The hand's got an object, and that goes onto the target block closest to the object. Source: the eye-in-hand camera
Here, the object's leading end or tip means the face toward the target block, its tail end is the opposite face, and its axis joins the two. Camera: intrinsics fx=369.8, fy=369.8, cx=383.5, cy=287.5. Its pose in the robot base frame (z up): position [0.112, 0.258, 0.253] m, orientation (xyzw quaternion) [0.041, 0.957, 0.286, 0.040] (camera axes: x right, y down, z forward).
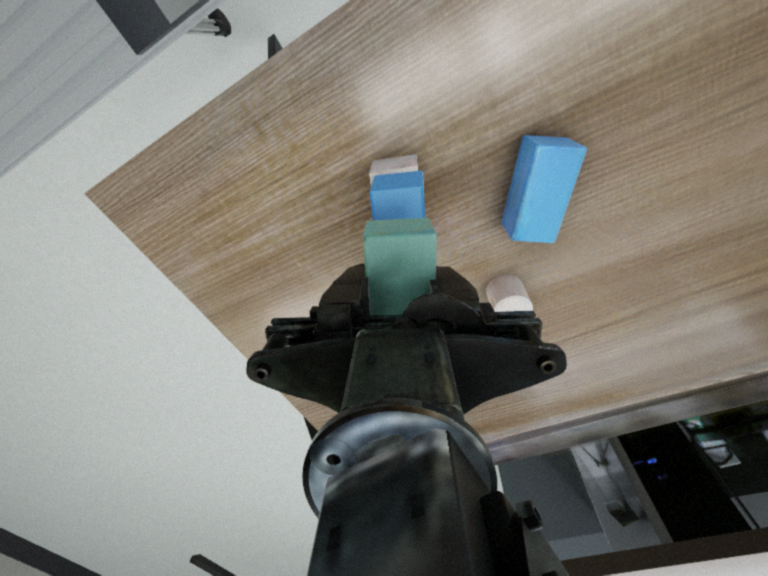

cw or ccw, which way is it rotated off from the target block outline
cw
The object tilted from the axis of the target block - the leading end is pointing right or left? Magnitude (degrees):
1° left
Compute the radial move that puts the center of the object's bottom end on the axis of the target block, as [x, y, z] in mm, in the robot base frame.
[-0.3, -4.5, 0.0]
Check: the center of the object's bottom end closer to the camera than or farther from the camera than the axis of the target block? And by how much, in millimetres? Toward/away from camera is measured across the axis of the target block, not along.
4.5 mm farther
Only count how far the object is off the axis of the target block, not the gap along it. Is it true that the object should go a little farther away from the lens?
No
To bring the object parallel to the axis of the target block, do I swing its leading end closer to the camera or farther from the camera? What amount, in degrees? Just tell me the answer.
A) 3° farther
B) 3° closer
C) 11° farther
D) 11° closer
D
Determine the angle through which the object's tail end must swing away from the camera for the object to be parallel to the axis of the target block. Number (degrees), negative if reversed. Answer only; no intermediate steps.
11
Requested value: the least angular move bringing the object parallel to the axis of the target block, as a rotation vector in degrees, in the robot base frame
[-11, 2, 0]
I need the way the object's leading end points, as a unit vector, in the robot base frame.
[0.03, 0.19, -0.98]
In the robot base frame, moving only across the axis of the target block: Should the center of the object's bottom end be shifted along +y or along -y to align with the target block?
-y
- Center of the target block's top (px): (400, 241)
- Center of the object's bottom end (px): (399, 279)
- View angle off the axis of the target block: 26°
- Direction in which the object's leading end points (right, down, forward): [0.04, -0.38, 0.92]
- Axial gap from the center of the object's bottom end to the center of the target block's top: 34.2 mm
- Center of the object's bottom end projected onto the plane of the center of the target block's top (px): (400, 248)
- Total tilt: 11°
